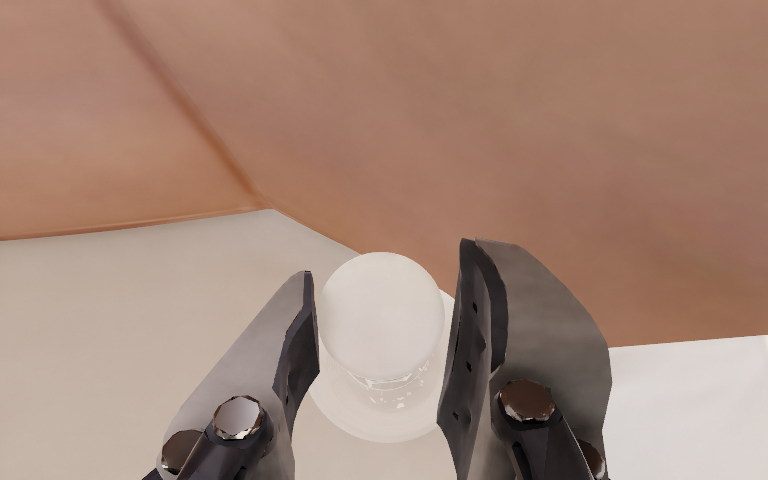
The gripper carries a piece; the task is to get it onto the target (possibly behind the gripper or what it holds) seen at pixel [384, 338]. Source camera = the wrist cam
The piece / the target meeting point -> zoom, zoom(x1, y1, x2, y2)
zoom(290, 250, 520, 480)
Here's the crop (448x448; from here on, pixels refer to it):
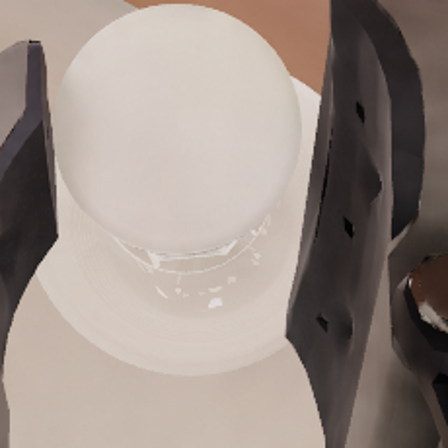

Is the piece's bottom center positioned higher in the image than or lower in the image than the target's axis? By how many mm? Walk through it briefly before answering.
Bottom at [178, 137], target at [184, 173]
Gap along the axis ≈ 8.1 mm
Pushed straight on, it lands at [179, 143]
Its miss has a component of 30.2 px up in the image
Scale that way ≈ 6.82 px/mm
Offset = 30.2 / 6.82 = 4.4 mm
Answer: 4.4 mm higher

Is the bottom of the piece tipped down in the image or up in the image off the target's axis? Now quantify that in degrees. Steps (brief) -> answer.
Bottom at [178, 137]
20 mm back along its center line: [175, 122]
If it were straight, that would be at [176, 119]
The difference has a component of 2.9 px down in the image
At about 8.23 px/mm, that's 2.9 / 8.23 = 0.4 mm
Its back end leans asin(0.4 / 20) = 1° that way, so its bottom points up in the image
Answer: 1 degree up

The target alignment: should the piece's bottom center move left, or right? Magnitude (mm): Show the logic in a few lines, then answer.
Bottom at [178, 137], target at [184, 173]
Gap along the axis ≈ 8.1 mm
Pushed straight on, it lands at [179, 143]
Its miss has a component of 5.5 px left
Scale that way ≈ 6.74 px/mm
Offset = 5.5 / 6.74 = 0.8 mm
Answer: 0.8 mm right

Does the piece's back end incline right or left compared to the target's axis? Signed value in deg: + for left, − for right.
0
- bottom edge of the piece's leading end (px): [178, 255]
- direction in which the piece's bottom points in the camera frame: [0.01, 0.24, 0.97]
